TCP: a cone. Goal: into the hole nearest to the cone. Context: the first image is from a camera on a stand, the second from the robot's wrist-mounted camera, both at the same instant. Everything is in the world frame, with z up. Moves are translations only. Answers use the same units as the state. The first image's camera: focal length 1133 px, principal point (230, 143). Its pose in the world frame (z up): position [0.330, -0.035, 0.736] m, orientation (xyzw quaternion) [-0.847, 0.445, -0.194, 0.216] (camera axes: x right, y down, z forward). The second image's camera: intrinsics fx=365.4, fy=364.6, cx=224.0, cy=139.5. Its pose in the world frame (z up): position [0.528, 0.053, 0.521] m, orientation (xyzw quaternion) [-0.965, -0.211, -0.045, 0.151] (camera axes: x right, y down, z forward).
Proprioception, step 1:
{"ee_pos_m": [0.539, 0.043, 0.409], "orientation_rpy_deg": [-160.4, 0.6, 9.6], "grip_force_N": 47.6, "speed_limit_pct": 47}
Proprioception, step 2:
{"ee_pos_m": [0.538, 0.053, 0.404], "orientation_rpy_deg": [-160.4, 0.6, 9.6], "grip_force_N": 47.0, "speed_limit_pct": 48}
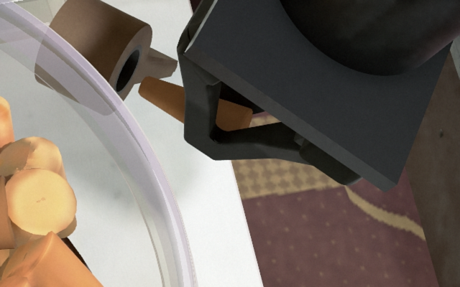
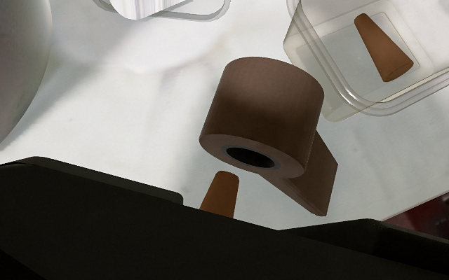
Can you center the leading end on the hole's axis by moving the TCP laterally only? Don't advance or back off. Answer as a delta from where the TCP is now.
[0.006, 0.001, -0.005]
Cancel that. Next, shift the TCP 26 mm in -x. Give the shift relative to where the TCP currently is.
[-0.026, 0.000, 0.000]
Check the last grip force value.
47.0 N
